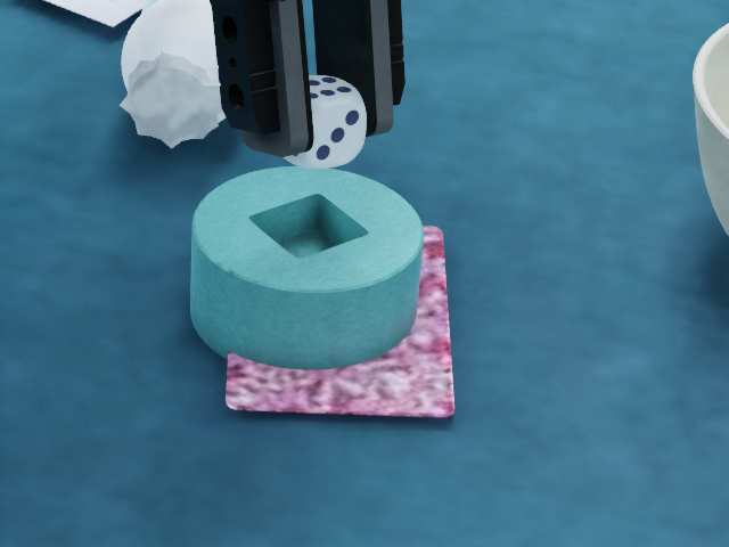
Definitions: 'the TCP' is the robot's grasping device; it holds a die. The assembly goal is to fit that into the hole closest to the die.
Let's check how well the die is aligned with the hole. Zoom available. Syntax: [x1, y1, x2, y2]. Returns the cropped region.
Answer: [130, 0, 430, 300]
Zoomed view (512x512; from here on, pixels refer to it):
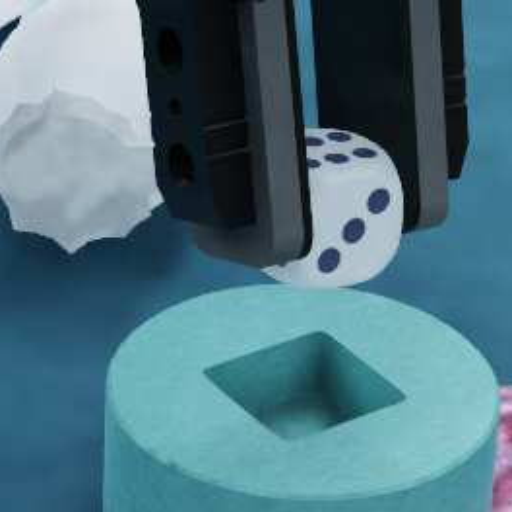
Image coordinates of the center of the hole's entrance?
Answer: [304, 384]
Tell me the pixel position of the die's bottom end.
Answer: [317, 265]
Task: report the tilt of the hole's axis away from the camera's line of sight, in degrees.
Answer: 57.3 degrees
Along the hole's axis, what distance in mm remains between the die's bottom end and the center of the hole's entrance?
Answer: 20.2 mm
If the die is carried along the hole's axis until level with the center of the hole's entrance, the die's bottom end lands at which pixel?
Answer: [310, 385]
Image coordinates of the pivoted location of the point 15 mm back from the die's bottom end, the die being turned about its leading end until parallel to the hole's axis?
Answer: [322, 173]
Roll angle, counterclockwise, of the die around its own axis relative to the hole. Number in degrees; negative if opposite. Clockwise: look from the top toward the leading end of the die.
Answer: -3.2
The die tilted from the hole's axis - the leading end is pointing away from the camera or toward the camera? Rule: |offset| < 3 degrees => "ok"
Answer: toward
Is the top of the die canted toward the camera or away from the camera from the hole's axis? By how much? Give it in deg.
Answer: away, 6.2 degrees
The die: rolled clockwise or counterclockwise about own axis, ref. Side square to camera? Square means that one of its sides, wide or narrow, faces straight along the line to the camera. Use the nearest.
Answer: counterclockwise
